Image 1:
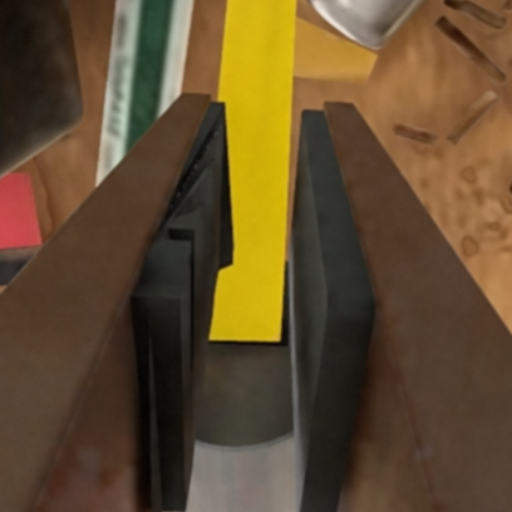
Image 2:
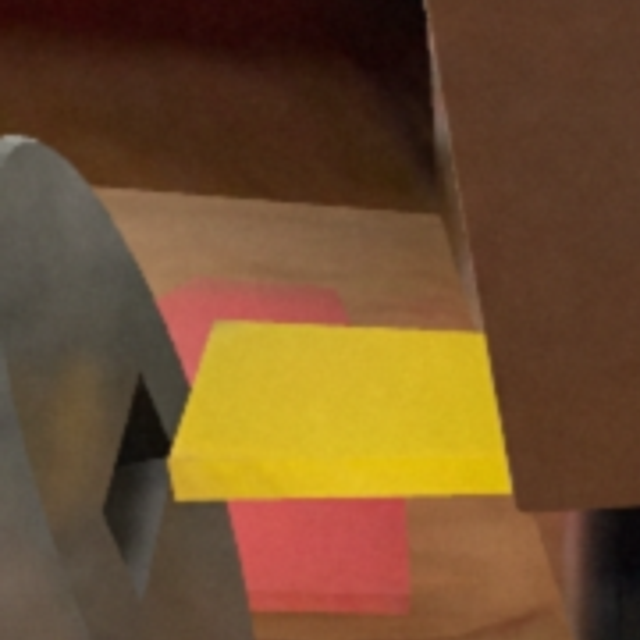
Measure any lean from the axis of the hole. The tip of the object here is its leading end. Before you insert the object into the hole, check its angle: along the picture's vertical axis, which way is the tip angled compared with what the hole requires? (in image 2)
Up
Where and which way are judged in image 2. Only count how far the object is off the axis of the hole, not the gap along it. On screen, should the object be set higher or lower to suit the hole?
lower
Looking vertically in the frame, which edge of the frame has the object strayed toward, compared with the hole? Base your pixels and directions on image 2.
The top edge
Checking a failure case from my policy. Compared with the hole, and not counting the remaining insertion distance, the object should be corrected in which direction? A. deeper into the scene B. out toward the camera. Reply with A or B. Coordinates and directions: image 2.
A
